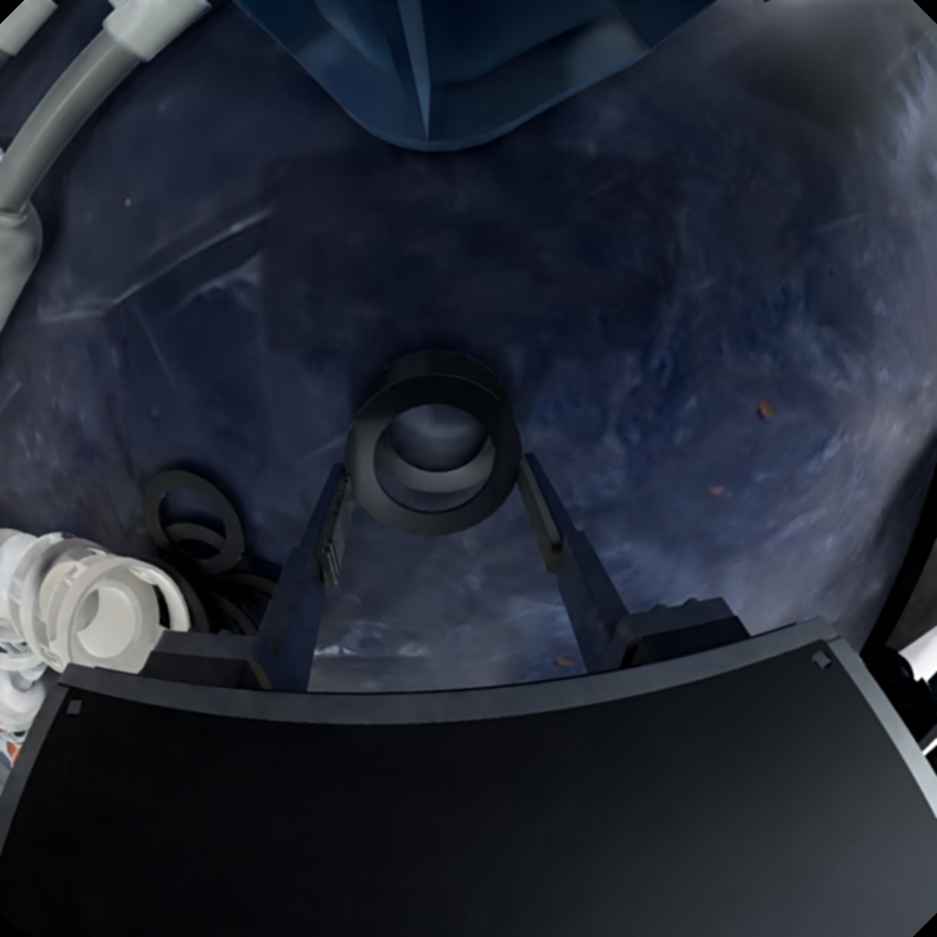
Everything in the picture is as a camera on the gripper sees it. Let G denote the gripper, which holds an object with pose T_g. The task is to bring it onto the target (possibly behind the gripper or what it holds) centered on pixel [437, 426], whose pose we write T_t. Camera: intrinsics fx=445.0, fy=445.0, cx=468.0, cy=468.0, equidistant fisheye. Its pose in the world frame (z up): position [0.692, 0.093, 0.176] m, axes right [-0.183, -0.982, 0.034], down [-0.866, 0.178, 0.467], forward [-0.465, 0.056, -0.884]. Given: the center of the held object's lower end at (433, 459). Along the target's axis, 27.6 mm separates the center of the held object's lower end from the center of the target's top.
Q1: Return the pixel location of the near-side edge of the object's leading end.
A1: (440, 373)
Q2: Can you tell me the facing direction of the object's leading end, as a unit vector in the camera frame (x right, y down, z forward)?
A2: [-0.13, -0.45, 0.88]
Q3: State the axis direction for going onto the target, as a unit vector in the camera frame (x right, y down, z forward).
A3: [-0.03, -0.47, 0.88]
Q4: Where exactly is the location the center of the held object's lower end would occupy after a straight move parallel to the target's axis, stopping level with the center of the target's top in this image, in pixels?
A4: (436, 430)
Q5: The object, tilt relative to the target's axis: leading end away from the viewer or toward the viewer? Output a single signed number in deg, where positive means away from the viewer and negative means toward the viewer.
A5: 1
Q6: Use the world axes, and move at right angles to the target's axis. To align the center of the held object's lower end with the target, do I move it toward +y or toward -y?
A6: -y
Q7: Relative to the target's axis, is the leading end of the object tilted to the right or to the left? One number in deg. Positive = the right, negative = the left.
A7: -5
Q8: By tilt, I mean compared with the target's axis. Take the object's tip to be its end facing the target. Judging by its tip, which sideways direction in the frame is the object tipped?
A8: Left
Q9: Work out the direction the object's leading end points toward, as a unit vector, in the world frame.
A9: [0.00, 0.10, -1.00]
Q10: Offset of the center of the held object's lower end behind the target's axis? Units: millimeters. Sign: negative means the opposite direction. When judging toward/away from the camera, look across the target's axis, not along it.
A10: 2
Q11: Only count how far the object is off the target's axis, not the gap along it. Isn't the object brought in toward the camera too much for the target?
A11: No
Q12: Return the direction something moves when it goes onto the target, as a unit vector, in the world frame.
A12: [0.00, 0.00, -1.00]
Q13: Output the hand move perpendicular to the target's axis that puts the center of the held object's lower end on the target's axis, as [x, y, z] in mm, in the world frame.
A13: [1.7, -0.7, 0.0]
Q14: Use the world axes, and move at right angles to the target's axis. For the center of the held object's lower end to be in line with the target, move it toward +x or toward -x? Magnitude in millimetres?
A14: +x, 2 mm
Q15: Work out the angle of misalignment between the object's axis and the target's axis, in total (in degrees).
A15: 6 degrees
